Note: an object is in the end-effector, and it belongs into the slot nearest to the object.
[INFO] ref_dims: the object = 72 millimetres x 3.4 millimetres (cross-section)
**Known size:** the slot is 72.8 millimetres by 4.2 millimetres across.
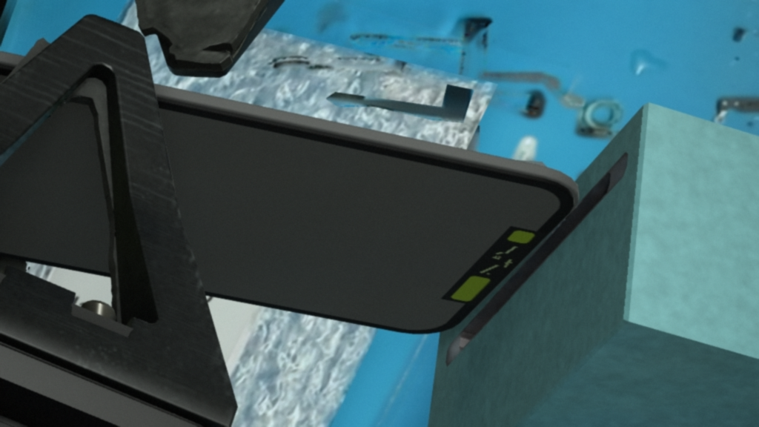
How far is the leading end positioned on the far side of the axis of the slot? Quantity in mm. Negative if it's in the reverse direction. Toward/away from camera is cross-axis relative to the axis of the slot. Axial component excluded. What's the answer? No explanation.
0.2
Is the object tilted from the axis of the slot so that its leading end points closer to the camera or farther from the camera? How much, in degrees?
farther, 4°
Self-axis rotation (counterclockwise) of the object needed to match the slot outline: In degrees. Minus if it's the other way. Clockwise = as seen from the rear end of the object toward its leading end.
1
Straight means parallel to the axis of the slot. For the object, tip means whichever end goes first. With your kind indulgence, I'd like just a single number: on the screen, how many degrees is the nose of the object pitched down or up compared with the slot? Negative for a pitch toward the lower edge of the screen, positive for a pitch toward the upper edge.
+5°
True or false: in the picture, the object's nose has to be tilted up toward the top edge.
False
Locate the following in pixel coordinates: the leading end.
[517, 263]
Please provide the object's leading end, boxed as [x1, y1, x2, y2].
[454, 185, 586, 334]
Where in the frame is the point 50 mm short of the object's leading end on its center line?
[262, 212]
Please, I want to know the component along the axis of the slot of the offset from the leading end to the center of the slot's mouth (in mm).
2.6 mm
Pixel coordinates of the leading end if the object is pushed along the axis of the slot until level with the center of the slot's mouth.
[530, 267]
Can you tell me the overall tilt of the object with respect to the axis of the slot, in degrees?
6°
